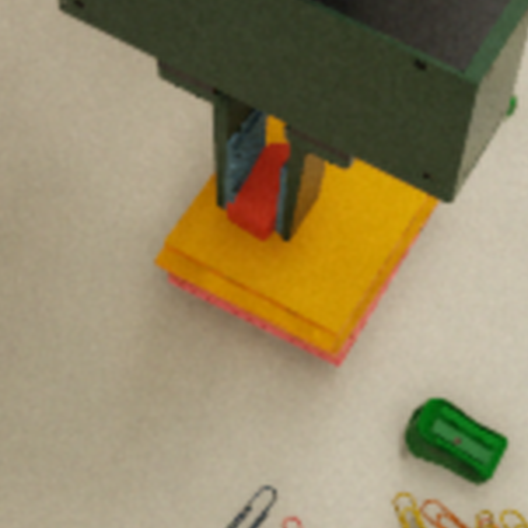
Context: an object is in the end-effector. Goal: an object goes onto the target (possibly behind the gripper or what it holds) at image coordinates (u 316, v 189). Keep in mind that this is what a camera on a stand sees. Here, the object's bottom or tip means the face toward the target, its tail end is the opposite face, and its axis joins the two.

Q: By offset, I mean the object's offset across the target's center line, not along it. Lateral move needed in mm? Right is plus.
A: 16.9 mm

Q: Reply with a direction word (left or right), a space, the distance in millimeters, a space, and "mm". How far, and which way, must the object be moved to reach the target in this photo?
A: right 16.9 mm

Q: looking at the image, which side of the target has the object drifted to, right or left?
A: left

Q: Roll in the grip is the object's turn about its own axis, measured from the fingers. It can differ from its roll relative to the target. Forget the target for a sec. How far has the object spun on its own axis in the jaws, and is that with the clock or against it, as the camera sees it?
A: 6 degrees with the clock

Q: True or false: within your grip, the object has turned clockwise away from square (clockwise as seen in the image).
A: True

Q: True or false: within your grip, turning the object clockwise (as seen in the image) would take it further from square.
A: True

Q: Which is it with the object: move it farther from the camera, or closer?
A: Move it farther from the camera, 7.4 mm.

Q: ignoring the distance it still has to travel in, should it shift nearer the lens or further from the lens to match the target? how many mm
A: further from the lens, 7.4 mm

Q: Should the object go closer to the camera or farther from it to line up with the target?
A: Farther

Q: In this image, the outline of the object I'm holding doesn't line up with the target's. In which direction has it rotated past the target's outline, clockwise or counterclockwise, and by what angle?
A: Clockwise, 6°.

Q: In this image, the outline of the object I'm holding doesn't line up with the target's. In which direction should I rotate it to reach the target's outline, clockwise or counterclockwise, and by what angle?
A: Counterclockwise, 6°.
